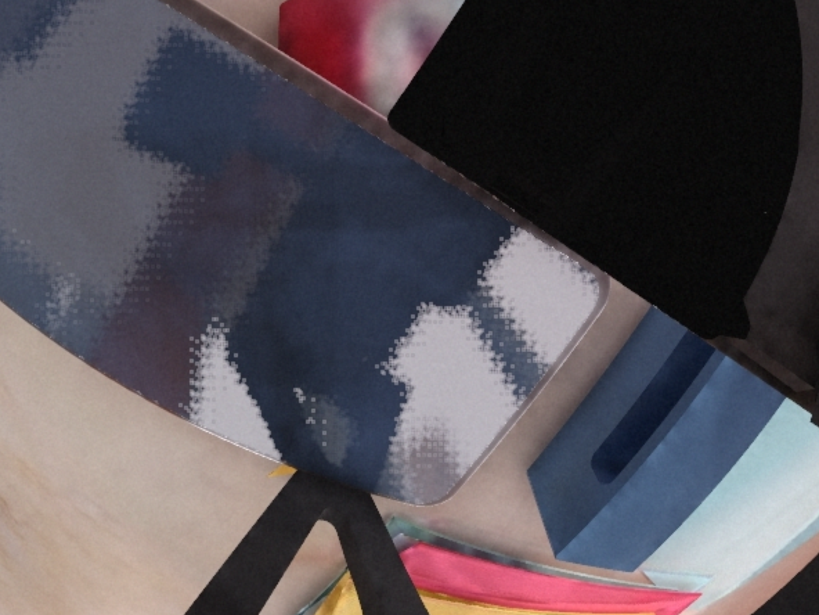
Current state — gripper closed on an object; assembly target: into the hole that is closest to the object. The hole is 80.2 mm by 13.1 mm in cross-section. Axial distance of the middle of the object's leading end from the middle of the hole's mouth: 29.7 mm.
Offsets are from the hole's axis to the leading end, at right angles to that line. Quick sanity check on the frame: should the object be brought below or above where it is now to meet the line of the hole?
Above
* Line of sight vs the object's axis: 55 deg
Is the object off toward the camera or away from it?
away
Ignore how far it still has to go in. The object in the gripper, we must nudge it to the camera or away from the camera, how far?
To the camera, 12.6 mm.
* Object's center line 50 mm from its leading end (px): (323, 317)
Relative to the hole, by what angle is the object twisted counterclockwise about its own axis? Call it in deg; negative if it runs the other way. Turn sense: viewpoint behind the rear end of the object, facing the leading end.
-2
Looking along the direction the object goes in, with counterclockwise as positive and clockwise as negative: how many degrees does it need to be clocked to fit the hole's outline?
2°
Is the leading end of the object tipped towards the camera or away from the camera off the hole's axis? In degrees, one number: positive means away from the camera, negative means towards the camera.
9
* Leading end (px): (520, 403)
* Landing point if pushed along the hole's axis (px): (611, 441)
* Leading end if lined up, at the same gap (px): (602, 304)
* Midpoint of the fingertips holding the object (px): (412, 353)
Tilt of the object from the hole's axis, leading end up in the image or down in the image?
Up
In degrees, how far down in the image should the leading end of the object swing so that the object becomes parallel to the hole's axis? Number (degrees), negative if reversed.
2
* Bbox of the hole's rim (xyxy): [587, 216, 792, 491]
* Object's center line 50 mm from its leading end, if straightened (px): (327, 304)
